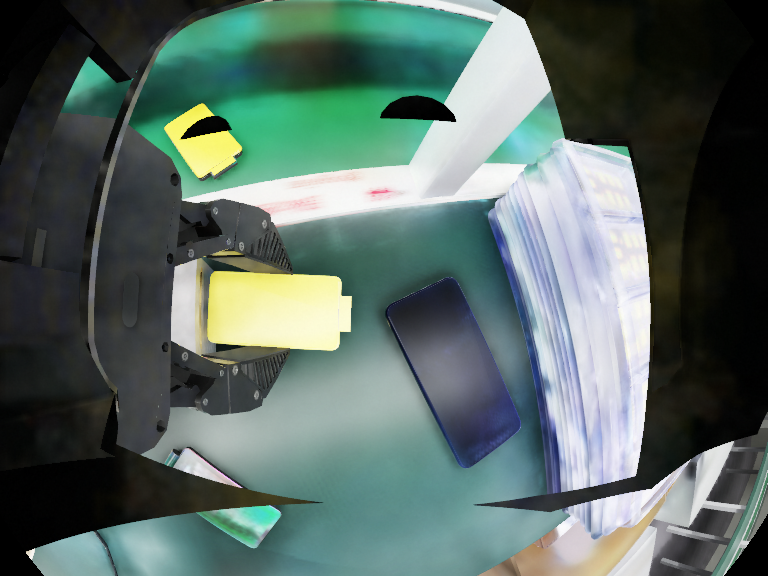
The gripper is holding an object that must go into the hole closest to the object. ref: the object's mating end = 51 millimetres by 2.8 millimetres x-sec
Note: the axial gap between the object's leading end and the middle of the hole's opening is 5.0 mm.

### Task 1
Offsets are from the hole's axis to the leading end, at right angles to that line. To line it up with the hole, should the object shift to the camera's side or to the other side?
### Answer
the camera's side
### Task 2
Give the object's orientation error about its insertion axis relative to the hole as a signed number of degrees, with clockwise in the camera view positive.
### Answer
-8.5°
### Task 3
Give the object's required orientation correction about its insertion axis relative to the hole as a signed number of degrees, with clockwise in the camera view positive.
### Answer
8.5°
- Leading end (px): (208, 306)
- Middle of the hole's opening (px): (200, 307)
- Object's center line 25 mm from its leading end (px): (240, 308)
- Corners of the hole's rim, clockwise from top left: (200, 271), (202, 272), (201, 344), (199, 343)
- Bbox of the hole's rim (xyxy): [199, 271, 202, 344]
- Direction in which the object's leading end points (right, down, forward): [-0.99, -0.05, -0.15]
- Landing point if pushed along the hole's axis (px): (201, 306)
